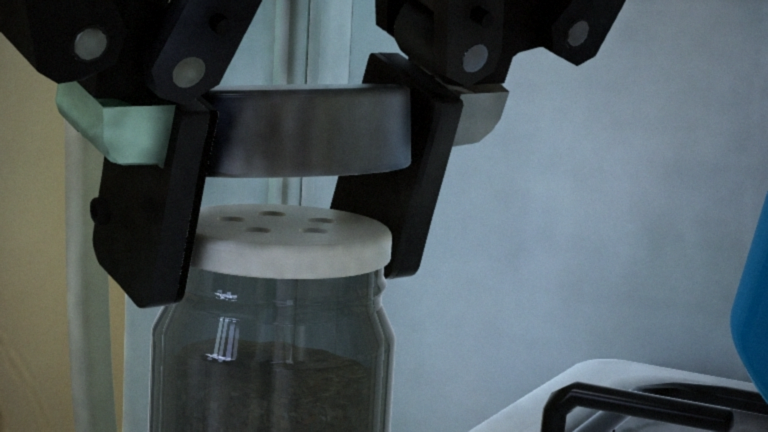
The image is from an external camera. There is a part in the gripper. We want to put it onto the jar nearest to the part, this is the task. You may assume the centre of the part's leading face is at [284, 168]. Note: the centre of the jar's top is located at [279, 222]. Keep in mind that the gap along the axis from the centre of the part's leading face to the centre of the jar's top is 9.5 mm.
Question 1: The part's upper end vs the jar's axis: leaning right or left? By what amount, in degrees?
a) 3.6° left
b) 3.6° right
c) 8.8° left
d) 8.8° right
a

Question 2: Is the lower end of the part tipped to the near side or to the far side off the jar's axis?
Near side

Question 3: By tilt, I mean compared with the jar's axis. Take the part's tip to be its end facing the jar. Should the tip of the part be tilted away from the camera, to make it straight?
Yes
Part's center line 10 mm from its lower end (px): [283, 110]
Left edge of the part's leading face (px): [157, 170]
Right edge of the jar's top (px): [392, 227]
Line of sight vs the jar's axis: 78.9°
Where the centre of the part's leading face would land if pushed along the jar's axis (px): [282, 222]
